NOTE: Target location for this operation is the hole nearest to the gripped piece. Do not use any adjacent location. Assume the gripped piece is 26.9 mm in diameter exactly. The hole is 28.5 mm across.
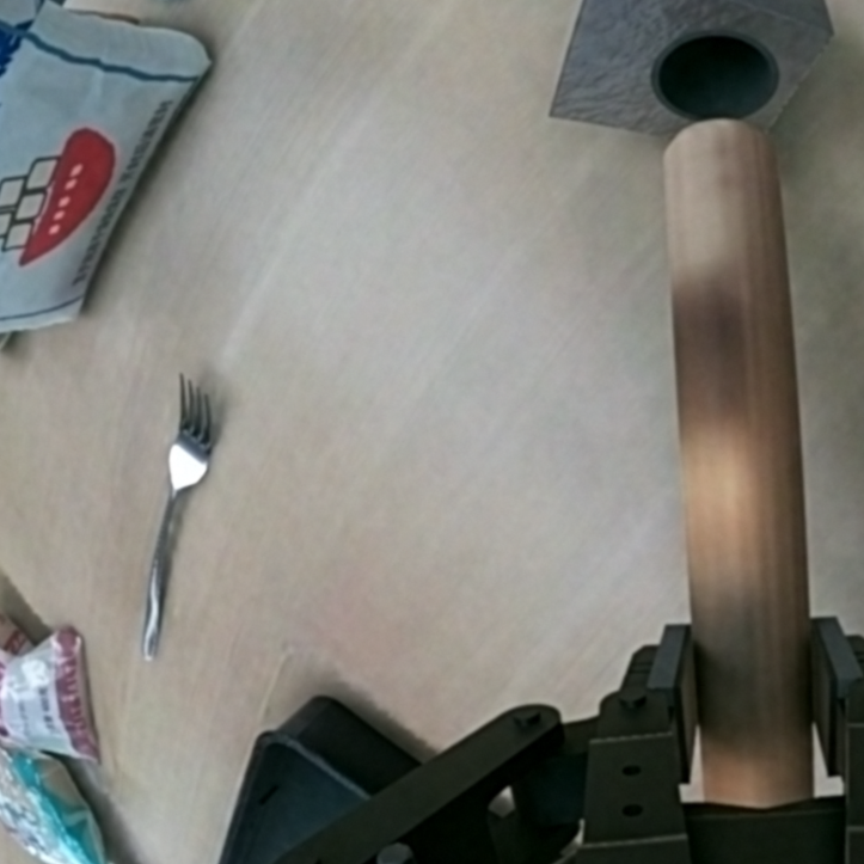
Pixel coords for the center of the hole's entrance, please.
[715, 78]

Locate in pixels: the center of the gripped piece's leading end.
[719, 142]

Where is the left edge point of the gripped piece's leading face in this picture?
[669, 146]

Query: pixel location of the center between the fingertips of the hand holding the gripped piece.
[753, 669]

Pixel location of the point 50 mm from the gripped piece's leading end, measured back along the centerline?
[733, 333]

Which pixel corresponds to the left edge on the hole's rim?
[658, 82]

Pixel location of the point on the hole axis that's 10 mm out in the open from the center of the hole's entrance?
[716, 101]

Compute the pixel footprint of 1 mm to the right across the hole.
4.0

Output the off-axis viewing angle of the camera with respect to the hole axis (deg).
37.1 degrees

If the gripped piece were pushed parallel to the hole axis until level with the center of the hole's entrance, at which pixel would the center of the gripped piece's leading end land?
[716, 92]

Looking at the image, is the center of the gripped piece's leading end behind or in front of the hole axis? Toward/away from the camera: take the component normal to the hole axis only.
behind

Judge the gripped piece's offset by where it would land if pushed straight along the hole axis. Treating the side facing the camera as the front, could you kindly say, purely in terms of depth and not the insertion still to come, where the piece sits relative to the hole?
Behind it

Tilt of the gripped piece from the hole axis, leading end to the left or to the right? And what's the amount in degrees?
left, 1.2 degrees

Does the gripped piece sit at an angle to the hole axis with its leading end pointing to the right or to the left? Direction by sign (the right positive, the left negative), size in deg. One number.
-1.2

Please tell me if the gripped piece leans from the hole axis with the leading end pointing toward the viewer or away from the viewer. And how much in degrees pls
toward, 16.9 degrees

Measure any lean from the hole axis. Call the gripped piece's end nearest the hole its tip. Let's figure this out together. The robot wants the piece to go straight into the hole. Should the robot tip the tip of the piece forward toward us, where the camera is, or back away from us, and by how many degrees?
Back away from us, 16.9 degrees.
